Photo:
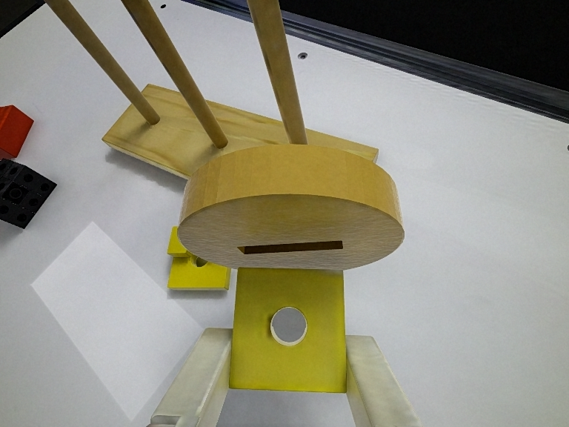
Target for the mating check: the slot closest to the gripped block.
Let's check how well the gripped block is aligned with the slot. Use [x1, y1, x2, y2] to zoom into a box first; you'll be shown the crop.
[170, 200, 390, 420]
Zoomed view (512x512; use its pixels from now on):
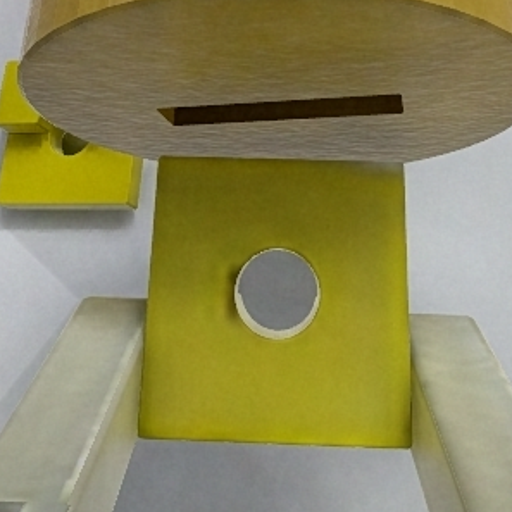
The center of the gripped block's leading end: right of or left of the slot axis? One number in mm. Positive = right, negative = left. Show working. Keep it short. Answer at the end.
Leading end at [280, 162], slot at [279, 110]
Gap along the axis ≈ 11.1 mm
Pushed straight in, it lands at [280, 111]
Its miss has a component of 1.0 px right
Scale that way ≈ 4.66 px/mm
Offset = 1.0 / 4.66 = 0.2 mm
Answer: 0.2
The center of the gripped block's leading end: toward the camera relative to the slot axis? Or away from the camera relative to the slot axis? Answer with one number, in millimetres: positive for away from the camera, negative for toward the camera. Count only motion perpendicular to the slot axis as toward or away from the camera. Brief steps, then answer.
Leading end at [280, 162], slot at [279, 110]
Gap along the axis ≈ 11.1 mm
Pushed straight in, it lands at [280, 111]
Its miss has a component of 0.2 px away from the camera
Scale that way ≈ 1.54 px/mm
Offset = 0.2 / 1.54 = 0.1 mm
Answer: 0.1
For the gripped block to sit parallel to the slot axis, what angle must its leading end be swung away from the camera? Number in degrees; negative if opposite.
7
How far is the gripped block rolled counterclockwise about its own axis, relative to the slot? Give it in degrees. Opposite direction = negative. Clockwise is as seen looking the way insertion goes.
-11
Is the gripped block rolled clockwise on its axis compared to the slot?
yes
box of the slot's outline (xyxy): [155, 93, 403, 126]
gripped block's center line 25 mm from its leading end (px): [277, 289]
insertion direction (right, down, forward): [0.01, -0.90, 0.43]
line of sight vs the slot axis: 71 deg
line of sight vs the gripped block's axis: 82 deg
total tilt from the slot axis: 7 deg
